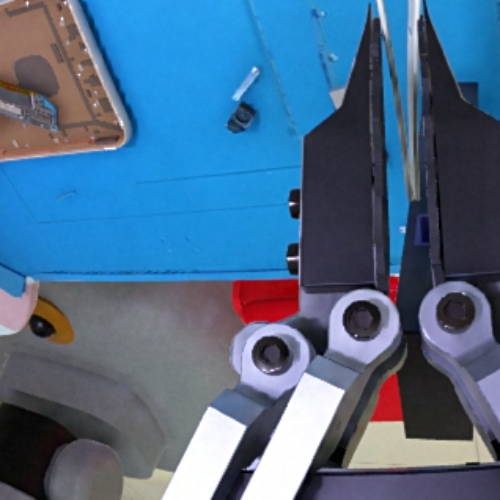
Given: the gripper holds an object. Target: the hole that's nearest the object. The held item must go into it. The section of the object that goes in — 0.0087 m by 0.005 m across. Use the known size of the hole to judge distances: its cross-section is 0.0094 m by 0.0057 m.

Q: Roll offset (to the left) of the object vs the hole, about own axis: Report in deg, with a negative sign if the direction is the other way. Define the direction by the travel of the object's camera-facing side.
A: -12

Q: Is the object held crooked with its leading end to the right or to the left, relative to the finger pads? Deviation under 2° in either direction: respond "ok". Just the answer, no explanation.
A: ok

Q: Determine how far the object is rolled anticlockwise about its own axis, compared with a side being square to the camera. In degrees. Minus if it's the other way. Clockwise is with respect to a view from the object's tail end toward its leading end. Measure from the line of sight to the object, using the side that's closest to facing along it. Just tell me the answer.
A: 4

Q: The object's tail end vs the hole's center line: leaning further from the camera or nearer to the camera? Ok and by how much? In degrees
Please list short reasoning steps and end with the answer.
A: If it were straight, the object would be seen about 50° from end-on
It's seen about 51° from end-on
Its tail end leans 51 - 50 = 1° further from the camera, so its leading end points nearer to the camera
Answer: further, 1°

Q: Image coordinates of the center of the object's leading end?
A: x=412, y=191

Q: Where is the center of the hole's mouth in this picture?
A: x=429, y=229

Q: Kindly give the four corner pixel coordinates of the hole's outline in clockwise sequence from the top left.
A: x=419, y=217, x=441, y=217, x=439, y=242, x=416, y=242

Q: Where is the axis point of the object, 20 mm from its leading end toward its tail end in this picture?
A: x=407, y=122

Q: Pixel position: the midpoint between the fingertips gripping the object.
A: x=397, y=0

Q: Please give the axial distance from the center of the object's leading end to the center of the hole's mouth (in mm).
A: 11.7 mm

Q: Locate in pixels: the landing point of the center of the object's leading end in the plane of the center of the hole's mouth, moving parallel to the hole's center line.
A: x=415, y=226

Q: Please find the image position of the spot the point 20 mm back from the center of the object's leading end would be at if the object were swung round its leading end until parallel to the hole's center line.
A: x=407, y=122
